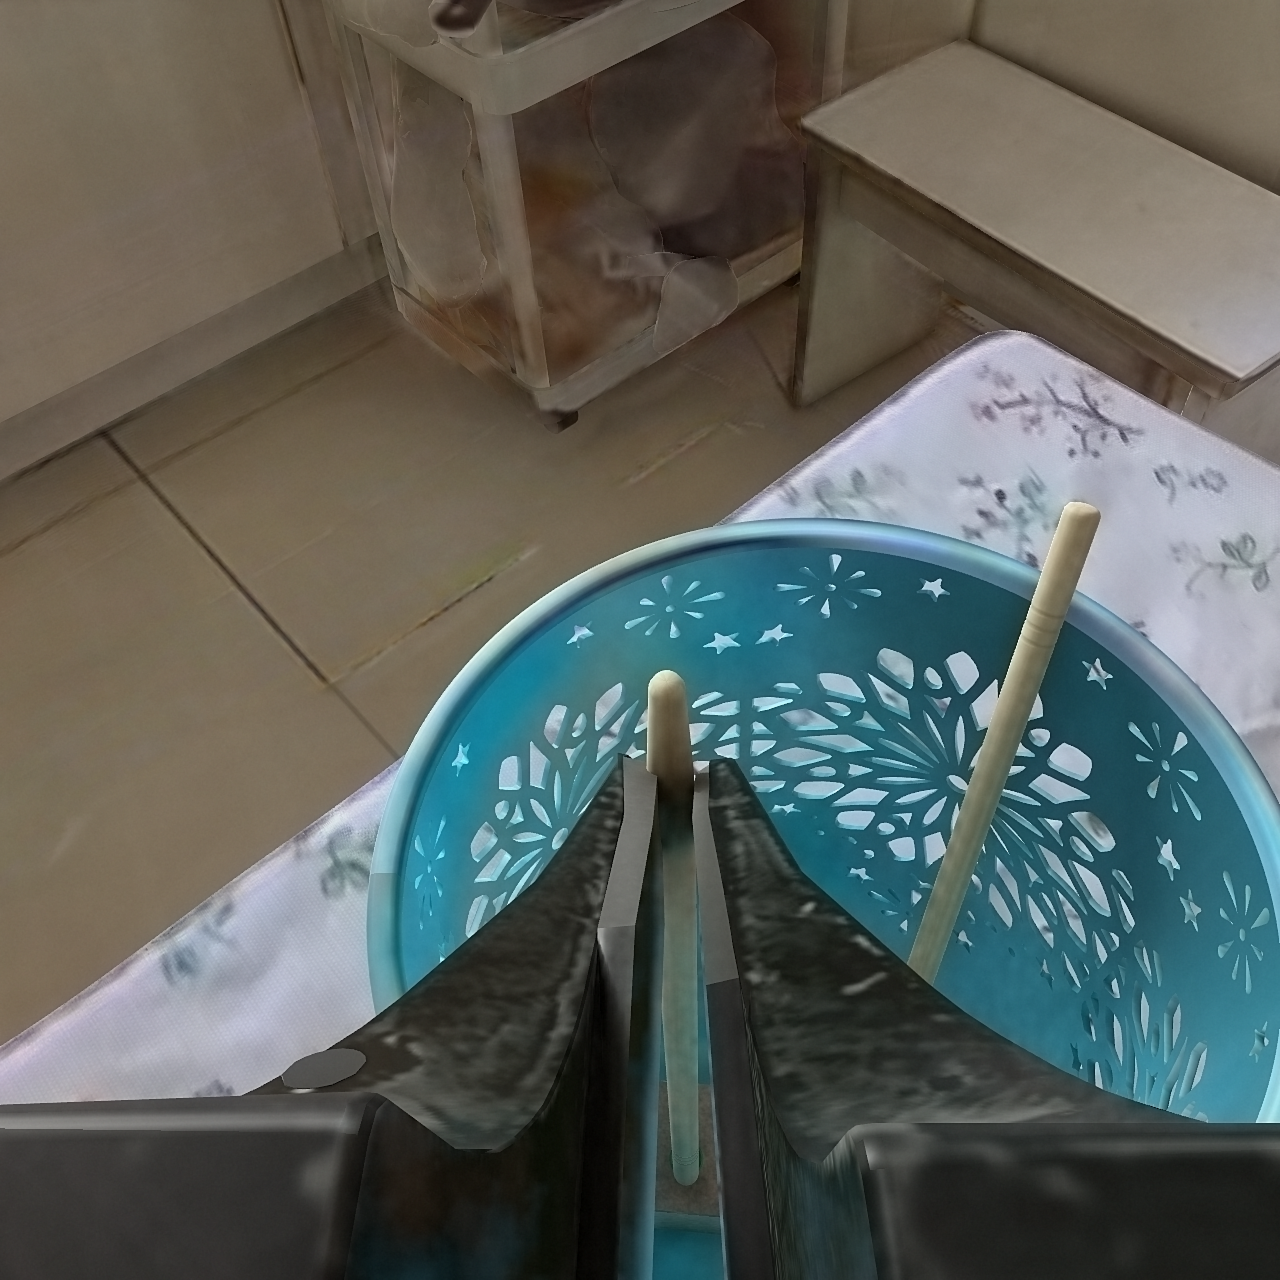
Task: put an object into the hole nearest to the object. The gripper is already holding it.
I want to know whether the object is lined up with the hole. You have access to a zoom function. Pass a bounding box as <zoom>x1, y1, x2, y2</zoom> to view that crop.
<zoom>640, 1130, 740, 1230</zoom>
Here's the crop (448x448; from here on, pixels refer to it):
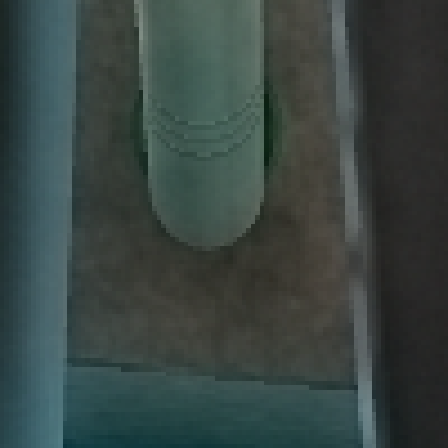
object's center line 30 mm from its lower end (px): (200, 24)
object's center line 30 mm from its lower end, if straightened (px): (189, 24)
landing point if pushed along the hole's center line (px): (207, 201)
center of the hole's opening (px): (207, 128)
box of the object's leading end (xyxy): [150, 135, 263, 254]

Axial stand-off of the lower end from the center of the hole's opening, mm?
Can't tell exactly when looking along the axis: probably 0 to 29 mm. A side view would settle it.
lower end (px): (206, 194)
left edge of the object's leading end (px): (150, 194)
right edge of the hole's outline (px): (276, 127)
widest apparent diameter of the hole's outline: 144 px
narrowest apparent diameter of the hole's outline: 136 px

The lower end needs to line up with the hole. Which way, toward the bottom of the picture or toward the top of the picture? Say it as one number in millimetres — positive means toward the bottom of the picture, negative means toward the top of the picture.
-3.5

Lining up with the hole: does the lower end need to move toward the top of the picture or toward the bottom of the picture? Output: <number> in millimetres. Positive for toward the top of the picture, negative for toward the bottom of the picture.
3.5

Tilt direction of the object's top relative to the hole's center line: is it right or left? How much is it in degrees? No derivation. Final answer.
right, 1°
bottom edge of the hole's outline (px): (209, 201)
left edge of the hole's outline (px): (138, 129)
